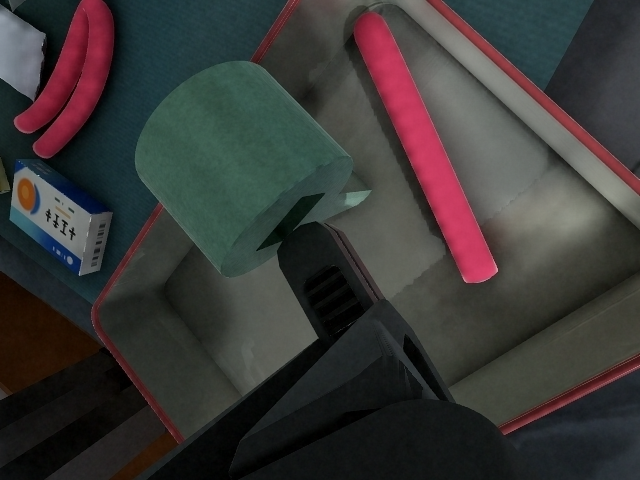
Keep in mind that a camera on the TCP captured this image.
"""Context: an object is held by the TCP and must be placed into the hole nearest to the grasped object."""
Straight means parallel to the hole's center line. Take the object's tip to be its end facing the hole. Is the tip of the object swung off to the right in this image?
Yes.
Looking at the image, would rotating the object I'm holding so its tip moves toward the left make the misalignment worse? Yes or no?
No
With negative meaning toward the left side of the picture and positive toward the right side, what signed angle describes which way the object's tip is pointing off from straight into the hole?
+11°
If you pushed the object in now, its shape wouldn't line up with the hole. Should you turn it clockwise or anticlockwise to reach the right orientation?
Turn it anticlockwise.
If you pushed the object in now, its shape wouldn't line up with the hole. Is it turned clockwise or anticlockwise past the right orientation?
It's turned clockwise past it.
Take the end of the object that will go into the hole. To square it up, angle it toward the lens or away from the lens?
Toward the lens
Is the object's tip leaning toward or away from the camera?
It's leaning away from the camera.
